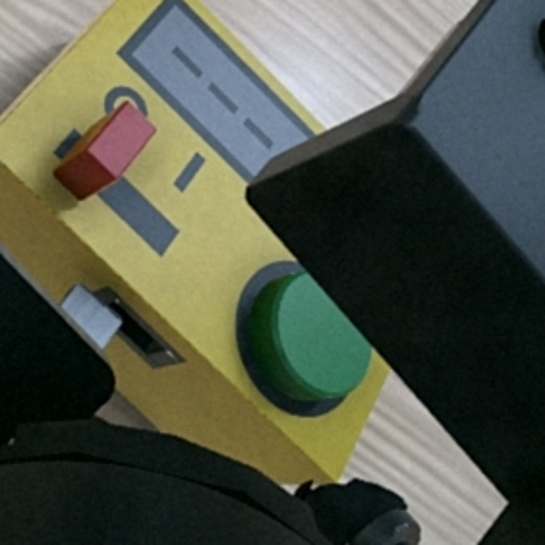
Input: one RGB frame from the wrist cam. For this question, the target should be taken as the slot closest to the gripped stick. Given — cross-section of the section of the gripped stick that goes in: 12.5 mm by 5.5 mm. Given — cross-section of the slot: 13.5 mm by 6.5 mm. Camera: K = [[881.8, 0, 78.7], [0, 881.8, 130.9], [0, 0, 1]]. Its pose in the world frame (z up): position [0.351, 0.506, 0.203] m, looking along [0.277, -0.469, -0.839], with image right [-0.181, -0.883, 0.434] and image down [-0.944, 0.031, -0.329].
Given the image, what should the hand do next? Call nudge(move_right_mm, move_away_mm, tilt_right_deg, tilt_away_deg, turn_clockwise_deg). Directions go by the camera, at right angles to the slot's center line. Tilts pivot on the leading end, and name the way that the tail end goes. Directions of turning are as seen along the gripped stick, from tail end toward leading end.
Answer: nudge(9.1, 7.5, 0, 8, 8)

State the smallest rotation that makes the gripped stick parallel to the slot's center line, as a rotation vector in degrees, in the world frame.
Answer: [-6, -5, 2]

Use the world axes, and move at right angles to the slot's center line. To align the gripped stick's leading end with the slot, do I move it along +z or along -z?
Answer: -z

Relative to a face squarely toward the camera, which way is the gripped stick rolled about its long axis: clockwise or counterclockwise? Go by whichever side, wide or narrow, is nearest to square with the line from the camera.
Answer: clockwise

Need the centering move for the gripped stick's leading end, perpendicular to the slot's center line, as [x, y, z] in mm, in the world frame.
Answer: [-8.2, -7.1, -4.5]
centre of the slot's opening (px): [131, 328]
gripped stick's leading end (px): [97, 302]
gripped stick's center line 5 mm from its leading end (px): [85, 319]
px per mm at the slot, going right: 4.6
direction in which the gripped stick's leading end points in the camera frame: [0.52, -0.56, 0.65]
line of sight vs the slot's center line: 65°
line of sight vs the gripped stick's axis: 58°
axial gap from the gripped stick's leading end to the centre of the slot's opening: 3 mm
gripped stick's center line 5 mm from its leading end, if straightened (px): [84, 320]
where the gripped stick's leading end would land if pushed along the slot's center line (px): [105, 291]
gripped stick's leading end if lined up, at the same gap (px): [123, 340]
